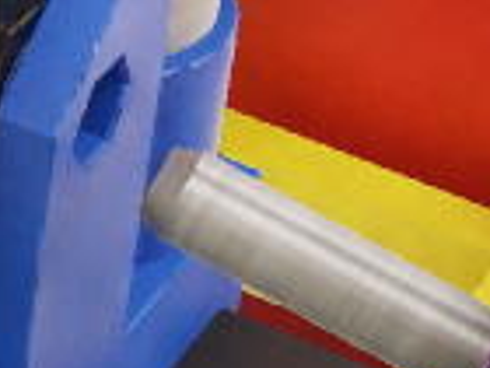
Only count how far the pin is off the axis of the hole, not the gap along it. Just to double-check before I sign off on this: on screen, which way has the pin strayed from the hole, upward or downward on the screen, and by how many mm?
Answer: Downward, 3.3 mm
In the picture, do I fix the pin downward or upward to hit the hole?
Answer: Fix it upward in the picture.
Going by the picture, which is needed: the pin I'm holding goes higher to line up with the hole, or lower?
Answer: higher
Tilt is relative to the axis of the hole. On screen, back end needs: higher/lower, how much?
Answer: Higher, 6°
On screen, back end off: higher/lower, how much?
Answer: Lower, 6°
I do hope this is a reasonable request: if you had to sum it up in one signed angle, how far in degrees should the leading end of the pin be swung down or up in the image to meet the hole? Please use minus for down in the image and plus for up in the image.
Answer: -6°
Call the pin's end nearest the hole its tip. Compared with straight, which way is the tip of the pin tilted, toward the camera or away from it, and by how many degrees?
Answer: Toward the camera, 15°
